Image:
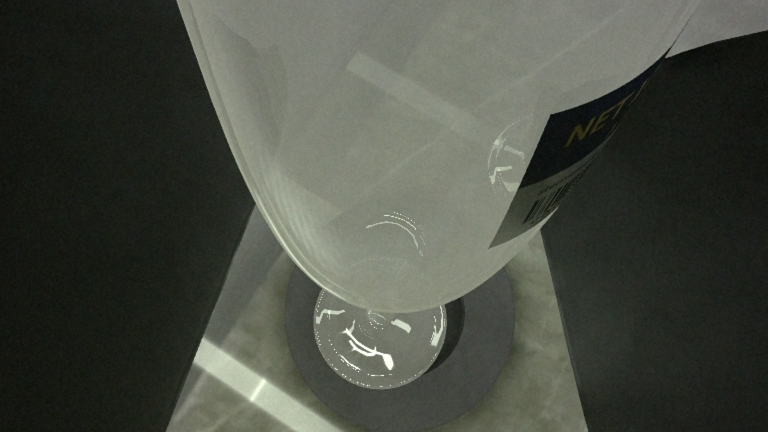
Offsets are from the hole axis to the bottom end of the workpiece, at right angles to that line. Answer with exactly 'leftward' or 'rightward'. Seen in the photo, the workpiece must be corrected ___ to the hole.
rightward

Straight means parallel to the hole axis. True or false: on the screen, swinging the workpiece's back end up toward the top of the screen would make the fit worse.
True

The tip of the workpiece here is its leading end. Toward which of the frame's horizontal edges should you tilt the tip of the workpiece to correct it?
Toward the top edge

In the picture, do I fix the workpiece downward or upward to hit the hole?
Fix it upward in the picture.

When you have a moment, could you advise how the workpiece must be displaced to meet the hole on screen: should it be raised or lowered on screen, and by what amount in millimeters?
Raised, 4 mm

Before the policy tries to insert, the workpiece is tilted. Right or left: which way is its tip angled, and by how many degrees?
Left, 3 degrees

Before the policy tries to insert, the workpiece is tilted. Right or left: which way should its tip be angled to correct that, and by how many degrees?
Right, 3 degrees
